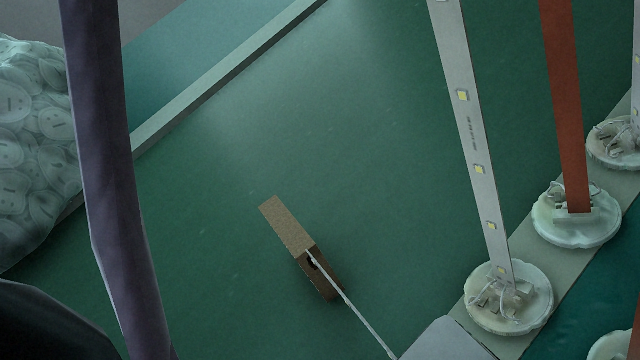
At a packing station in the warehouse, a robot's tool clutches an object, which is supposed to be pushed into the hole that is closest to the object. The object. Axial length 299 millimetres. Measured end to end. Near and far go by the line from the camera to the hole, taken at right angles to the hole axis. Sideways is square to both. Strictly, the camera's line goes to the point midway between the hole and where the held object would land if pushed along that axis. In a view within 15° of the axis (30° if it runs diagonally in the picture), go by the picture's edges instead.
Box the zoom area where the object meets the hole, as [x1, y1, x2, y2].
[270, 210, 370, 310]
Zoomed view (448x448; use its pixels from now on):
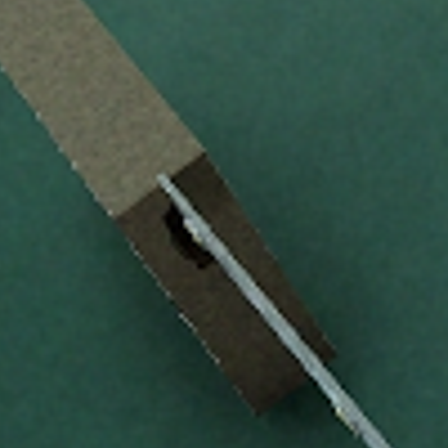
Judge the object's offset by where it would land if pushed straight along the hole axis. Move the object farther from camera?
Yes
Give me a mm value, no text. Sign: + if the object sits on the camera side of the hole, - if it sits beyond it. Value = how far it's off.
7
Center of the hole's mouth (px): (188,237)
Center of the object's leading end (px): (175,198)
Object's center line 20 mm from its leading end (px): (255,303)
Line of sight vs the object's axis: 47 degrees
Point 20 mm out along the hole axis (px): (268,341)
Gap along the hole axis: 0 mm
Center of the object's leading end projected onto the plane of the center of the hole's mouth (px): (174,197)
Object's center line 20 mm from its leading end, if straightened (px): (256,301)
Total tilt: 1 degree
